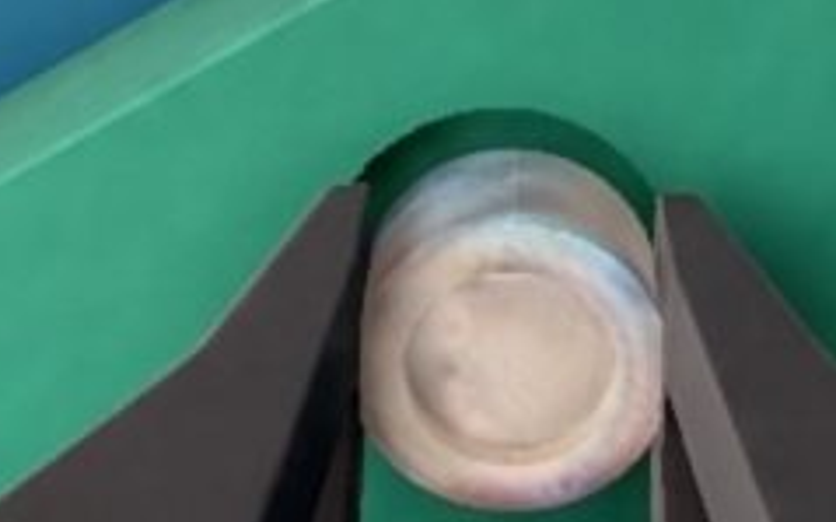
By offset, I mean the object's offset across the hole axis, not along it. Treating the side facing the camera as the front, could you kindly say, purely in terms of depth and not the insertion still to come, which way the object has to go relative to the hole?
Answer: Toward the back
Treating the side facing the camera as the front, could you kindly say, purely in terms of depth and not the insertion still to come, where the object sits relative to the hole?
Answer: In front of it
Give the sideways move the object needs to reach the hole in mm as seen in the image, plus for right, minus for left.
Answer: -0.7 mm
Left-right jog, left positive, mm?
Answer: 0.7 mm
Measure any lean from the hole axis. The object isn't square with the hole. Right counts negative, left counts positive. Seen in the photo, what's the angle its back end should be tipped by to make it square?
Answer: -5°
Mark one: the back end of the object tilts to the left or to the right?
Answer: left
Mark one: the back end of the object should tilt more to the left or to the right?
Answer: right
